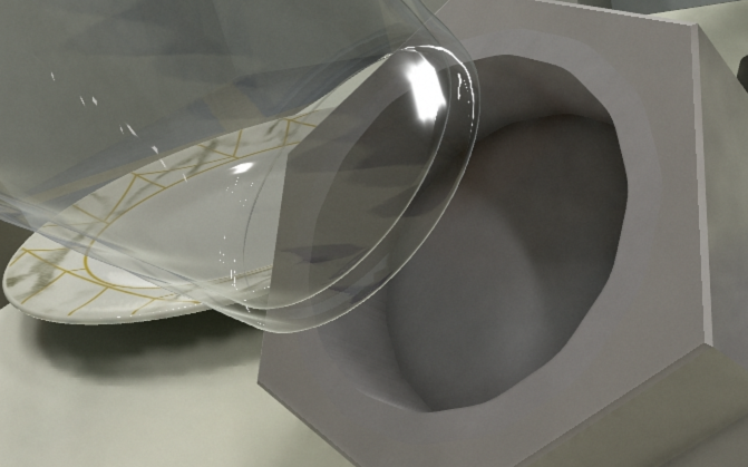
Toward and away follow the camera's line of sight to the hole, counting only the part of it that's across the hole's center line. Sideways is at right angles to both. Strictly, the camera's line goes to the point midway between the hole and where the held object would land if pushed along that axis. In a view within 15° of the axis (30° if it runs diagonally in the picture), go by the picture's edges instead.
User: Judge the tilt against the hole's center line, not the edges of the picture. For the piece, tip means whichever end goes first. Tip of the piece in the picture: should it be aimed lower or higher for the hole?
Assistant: higher

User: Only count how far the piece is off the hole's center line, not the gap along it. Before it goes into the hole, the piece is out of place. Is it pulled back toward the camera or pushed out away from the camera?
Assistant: Pushed out

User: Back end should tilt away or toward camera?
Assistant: toward

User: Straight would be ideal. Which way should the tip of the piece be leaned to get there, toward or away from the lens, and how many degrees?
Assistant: Away from the lens, 10.7°
